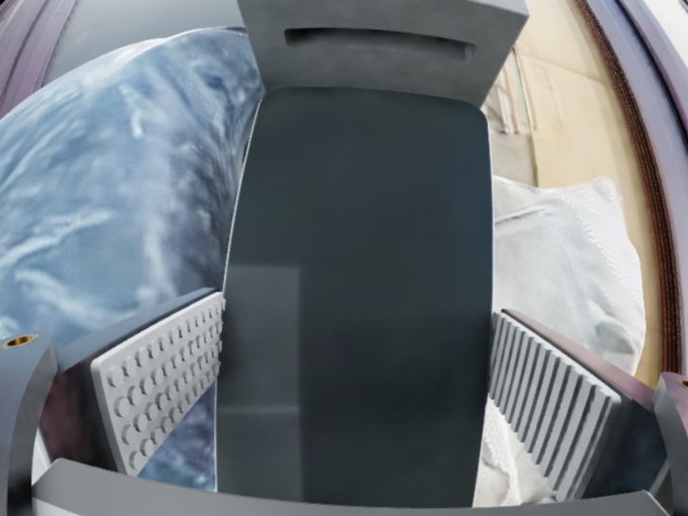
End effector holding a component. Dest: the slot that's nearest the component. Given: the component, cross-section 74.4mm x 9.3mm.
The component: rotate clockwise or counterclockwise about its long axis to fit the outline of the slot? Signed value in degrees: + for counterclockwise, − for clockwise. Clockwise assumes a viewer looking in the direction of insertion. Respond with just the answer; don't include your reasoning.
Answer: 0
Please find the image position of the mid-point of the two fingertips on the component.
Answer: [358, 329]
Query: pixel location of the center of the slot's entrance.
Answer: [380, 40]
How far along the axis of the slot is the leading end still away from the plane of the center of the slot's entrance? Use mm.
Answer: 40.4 mm
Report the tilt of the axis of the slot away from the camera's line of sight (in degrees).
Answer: 39
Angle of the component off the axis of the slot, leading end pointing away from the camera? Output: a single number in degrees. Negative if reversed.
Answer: 0
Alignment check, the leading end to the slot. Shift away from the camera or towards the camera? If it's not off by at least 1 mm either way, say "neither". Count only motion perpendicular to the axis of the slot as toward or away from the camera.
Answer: Away
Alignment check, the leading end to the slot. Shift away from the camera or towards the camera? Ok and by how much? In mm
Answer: 7.1 mm away
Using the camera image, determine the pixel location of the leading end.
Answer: [375, 94]
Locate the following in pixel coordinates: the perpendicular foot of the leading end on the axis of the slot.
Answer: [374, 107]
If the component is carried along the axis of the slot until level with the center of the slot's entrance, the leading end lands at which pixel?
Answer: [381, 27]
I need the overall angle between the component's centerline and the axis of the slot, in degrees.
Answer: 0
